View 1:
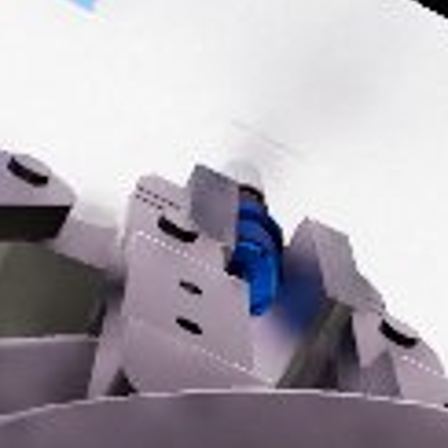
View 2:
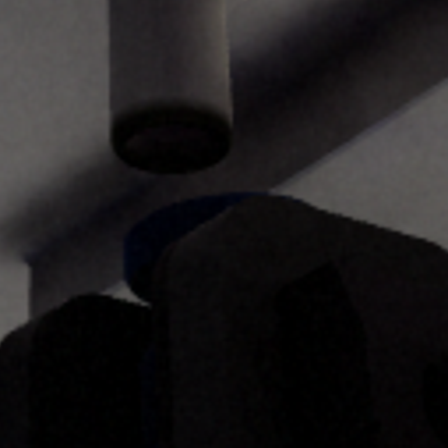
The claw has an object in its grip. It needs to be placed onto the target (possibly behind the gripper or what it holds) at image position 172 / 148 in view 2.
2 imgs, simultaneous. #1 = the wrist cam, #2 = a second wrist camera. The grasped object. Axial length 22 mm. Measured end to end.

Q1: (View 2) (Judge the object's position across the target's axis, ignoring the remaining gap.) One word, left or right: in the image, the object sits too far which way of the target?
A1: right
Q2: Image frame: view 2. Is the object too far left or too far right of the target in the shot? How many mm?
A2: Right, 3.5 mm
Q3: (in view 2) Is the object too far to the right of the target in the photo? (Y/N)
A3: Y
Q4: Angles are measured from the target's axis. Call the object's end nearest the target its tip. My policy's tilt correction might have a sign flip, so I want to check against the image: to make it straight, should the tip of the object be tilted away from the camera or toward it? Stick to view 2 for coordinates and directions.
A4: The tip should be tilted away from the camera.
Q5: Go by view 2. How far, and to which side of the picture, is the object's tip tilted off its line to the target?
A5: 2.8° to the left
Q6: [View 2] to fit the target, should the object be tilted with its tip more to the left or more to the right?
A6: right
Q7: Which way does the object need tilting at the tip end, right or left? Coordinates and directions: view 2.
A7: Right
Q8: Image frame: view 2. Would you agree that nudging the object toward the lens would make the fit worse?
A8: No
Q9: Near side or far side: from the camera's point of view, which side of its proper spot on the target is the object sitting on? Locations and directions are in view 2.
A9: Far side
